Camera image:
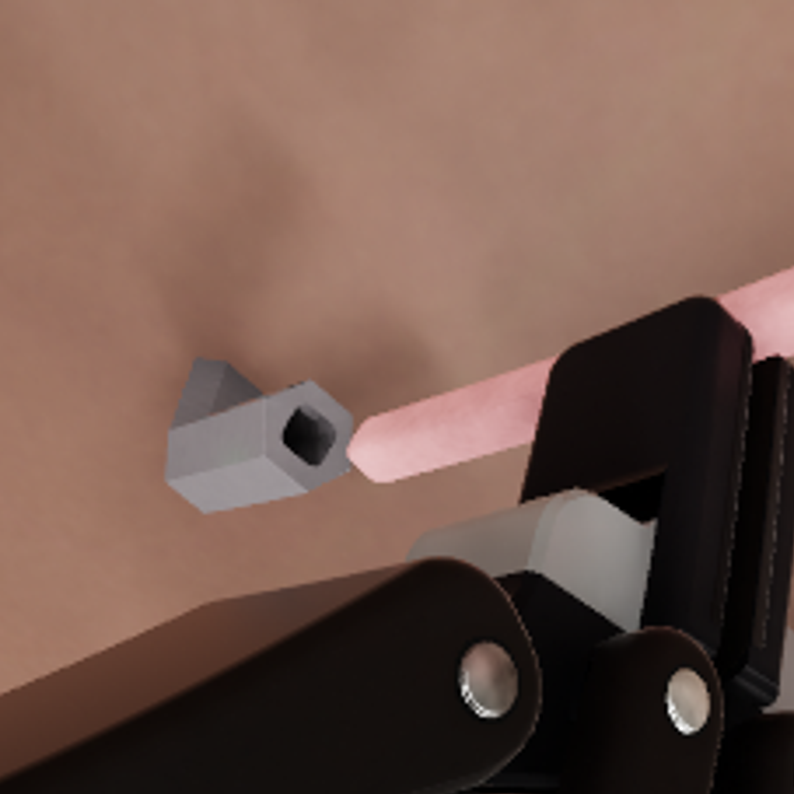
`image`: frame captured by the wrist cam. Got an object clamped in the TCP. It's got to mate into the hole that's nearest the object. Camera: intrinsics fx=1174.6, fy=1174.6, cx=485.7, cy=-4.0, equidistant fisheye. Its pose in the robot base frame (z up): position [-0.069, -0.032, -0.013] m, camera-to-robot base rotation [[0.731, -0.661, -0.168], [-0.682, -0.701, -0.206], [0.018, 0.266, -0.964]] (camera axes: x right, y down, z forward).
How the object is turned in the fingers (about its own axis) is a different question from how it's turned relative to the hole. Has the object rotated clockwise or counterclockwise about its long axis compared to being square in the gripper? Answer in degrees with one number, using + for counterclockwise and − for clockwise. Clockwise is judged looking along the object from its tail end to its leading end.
-8
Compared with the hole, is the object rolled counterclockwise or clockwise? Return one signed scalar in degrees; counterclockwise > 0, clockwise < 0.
-3
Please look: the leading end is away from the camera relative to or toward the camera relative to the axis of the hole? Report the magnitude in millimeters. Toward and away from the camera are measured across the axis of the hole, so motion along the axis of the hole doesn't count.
Toward, 4.5 mm
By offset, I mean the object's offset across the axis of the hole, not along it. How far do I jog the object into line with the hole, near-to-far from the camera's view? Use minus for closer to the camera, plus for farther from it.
+4.5 mm
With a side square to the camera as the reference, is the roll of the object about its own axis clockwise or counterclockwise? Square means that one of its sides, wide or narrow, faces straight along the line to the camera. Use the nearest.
Counterclockwise
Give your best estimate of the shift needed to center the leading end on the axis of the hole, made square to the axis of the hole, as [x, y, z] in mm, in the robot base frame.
[3.2, 0.6, -5.6]
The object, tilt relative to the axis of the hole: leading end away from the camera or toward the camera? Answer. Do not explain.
Toward
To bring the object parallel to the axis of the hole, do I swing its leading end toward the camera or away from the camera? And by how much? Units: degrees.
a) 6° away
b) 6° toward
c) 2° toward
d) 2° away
a
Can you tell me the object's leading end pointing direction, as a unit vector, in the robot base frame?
[-0.90, 0.05, -0.43]
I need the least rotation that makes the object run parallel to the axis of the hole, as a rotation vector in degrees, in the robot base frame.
[-2, -5, 3]
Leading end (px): [365, 453]
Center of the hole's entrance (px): [309, 435]
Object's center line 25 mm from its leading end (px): [498, 413]
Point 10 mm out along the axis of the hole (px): [346, 424]
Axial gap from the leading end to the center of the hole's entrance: 18.6 mm
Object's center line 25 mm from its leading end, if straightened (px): [485, 420]
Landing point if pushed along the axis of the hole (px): [293, 471]
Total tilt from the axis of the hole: 6°
